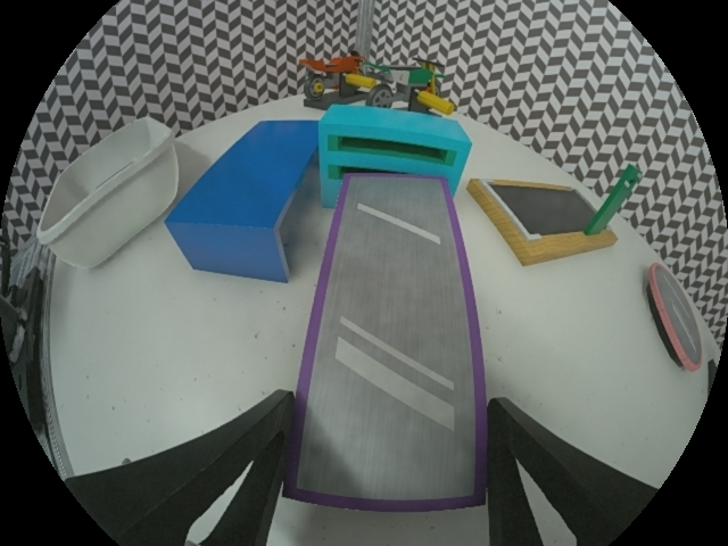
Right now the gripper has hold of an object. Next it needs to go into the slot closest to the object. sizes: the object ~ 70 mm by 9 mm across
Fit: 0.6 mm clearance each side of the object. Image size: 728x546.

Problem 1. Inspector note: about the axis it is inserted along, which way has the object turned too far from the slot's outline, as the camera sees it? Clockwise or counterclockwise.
counterclockwise
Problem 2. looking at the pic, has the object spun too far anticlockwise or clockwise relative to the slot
anticlockwise
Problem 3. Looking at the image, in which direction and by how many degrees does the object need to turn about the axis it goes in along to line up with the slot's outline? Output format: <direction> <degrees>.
clockwise 6.7
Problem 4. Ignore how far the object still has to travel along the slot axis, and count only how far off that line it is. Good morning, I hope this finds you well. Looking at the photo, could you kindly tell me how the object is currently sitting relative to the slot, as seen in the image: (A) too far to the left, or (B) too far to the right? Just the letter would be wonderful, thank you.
B
